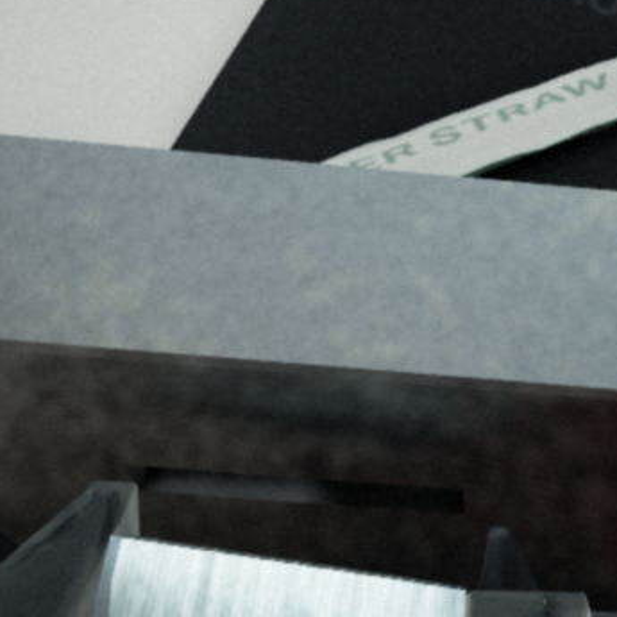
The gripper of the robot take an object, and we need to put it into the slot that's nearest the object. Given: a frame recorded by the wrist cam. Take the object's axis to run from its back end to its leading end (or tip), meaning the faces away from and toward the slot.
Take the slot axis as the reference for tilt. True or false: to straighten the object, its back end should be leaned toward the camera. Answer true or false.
false
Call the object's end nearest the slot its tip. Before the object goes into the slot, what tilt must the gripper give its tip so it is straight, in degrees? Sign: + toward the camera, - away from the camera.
+2°
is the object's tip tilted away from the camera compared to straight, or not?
yes
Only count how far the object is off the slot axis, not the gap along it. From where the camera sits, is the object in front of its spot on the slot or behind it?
in front
